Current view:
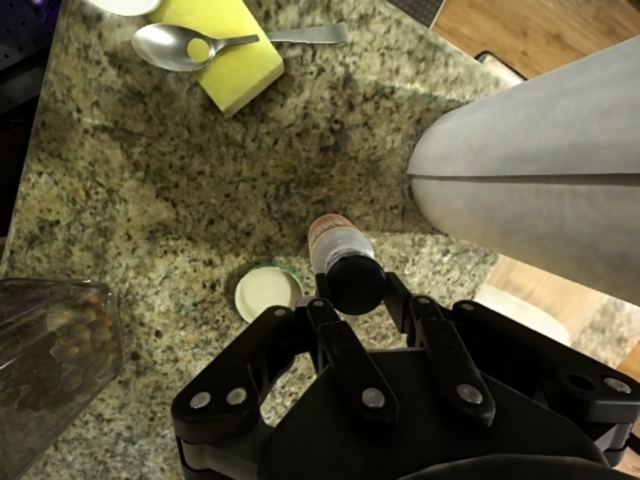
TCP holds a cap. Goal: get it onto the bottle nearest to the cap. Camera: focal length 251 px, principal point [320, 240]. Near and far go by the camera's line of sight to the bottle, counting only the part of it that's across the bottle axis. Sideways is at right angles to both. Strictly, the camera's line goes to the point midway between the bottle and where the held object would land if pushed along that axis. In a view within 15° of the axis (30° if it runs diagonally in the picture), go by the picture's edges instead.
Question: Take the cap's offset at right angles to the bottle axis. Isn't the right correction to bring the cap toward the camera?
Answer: Yes
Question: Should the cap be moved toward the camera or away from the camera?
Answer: toward the camera
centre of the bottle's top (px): [348, 270]
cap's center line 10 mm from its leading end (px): [355, 284]
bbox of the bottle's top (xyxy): [325, 248, 370, 291]
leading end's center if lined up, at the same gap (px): [349, 272]
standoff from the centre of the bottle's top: 5 mm
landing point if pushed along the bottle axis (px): [351, 276]
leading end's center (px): [352, 279]
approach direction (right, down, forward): [-0.07, -0.24, 0.97]
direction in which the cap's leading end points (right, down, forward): [-0.03, -0.18, 0.98]
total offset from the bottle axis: 5 mm
